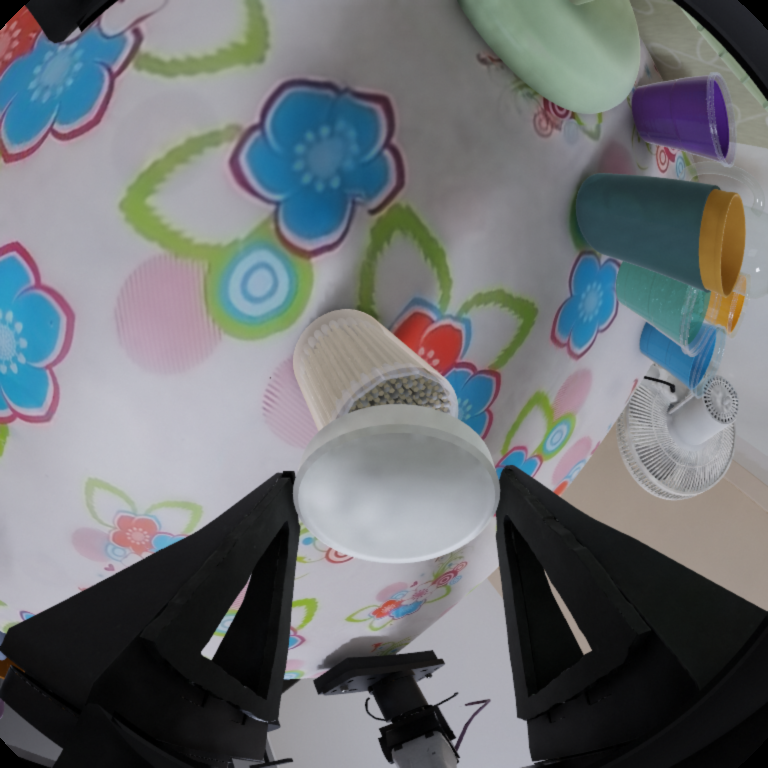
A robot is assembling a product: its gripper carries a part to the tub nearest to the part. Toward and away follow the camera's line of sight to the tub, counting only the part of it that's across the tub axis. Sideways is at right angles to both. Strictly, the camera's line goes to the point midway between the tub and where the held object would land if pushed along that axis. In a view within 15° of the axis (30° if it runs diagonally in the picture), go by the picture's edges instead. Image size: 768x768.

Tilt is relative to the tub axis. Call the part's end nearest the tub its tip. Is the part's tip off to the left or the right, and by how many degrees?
The right, 21°
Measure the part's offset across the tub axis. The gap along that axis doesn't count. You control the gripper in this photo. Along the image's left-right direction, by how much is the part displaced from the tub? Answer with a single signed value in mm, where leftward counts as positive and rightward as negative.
+10.2 mm
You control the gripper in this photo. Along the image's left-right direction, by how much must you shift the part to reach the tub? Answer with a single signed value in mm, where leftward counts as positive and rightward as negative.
-10.2 mm
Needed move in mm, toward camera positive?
-13.8 mm
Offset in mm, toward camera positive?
13.8 mm
